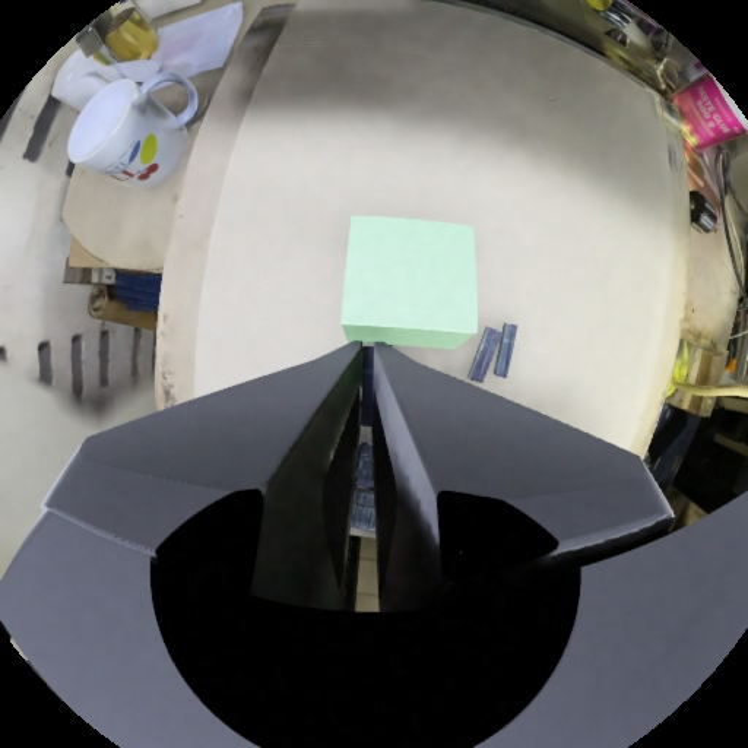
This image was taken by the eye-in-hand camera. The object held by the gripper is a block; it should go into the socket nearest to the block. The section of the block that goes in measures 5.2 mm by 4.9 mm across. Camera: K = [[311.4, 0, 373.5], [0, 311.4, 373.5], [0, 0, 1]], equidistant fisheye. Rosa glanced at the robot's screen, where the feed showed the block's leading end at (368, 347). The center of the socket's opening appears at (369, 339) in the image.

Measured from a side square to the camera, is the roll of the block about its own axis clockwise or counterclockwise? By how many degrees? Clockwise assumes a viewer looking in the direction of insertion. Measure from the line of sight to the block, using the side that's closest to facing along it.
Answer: Unclear from this view: somewhere between 15 degrees clockwise and 25 degrees counterclockwise. A closer look or another angle would help.
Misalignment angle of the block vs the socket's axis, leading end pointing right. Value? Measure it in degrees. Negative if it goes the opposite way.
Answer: -6
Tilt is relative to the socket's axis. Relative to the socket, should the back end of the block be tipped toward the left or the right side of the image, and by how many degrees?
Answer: Toward the left side, 6 degrees
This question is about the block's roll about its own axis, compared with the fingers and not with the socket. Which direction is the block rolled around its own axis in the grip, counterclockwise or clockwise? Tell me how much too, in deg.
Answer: Unclear from this view: somewhere between 31 degrees clockwise and 8 degrees counterclockwise. I'd look again from closer, or from another side.
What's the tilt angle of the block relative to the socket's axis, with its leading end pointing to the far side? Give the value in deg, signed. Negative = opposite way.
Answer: 1
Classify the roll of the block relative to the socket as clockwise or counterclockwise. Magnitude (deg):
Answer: Unclear from this view: somewhere between 31 degrees clockwise and 8 degrees counterclockwise. I'd look again from closer, or from another side.
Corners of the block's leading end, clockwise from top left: (360, 346), (376, 345), (375, 349), (360, 349)
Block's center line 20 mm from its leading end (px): (371, 415)
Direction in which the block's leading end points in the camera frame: [-0.04, -0.99, 0.12]
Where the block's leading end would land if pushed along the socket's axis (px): (368, 337)
